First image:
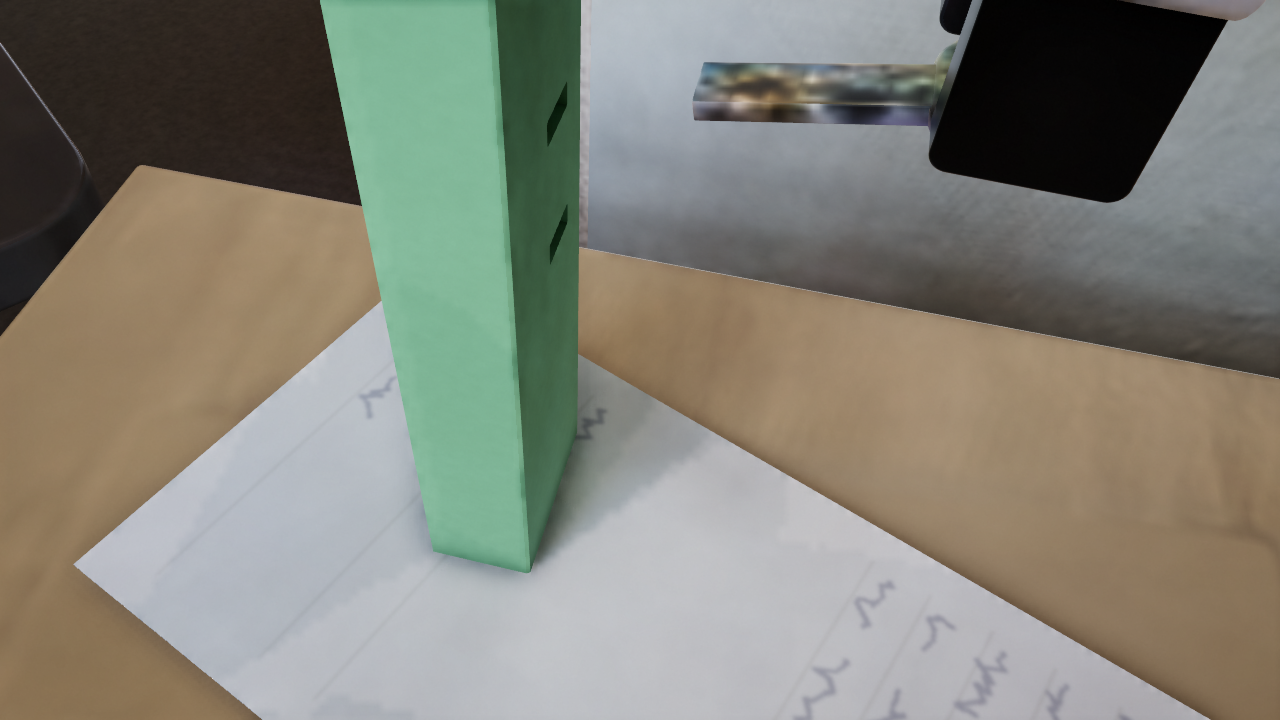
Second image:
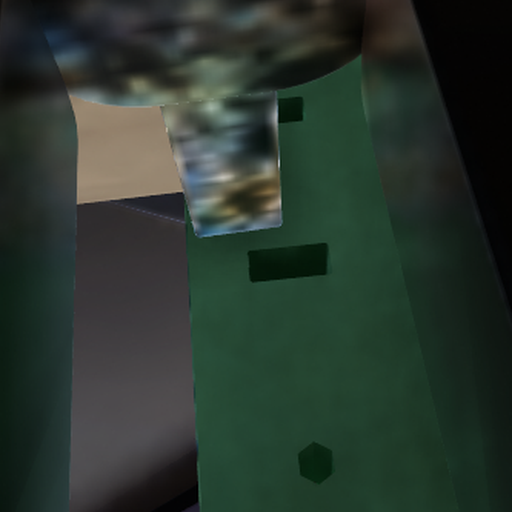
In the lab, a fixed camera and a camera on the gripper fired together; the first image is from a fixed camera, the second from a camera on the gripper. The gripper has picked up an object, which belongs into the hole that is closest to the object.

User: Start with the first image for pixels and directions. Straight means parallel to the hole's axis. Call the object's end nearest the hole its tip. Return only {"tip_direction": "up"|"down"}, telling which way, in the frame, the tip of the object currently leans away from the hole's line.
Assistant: {"tip_direction": "down"}
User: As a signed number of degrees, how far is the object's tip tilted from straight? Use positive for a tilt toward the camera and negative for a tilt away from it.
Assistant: -7°
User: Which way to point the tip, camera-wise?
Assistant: Toward the camera.
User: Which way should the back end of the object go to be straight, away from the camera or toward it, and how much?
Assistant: Away from the camera, 7 degrees.
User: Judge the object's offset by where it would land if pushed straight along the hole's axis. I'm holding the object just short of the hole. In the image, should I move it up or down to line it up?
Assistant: down
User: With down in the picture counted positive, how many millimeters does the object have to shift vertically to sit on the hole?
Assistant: 6.0 mm
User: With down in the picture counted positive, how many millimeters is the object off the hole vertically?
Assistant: -6.0 mm
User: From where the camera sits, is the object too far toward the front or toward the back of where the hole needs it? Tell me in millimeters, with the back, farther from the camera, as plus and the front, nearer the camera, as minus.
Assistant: +1.9 mm
